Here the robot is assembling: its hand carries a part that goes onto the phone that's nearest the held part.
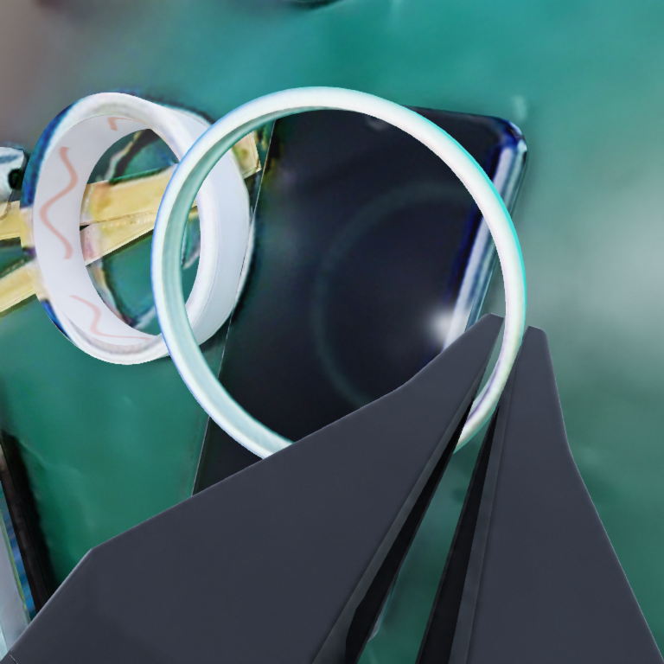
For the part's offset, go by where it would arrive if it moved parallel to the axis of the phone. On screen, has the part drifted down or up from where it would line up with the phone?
Up

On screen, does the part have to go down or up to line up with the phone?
Down

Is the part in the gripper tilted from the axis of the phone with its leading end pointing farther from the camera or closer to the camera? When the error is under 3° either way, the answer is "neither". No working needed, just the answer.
neither

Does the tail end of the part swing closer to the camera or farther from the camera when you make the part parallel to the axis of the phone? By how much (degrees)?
1° farther

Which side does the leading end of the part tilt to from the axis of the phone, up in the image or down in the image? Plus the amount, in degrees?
14° up

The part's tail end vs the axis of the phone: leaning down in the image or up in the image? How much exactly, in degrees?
14° down

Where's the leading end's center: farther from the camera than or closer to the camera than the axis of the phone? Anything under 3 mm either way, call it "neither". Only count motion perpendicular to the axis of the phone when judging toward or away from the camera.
Closer

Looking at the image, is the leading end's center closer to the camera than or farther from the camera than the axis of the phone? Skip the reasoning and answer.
Closer
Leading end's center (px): (324, 299)
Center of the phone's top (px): (321, 372)
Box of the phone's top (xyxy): [180, 88, 534, 660]
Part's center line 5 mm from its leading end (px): (314, 305)
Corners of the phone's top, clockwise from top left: (278, 88), (534, 121), (365, 660), (180, 539)
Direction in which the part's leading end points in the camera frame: [0.38, -0.29, 0.88]
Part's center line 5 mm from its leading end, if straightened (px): (313, 299)
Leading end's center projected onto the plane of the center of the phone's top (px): (380, 299)
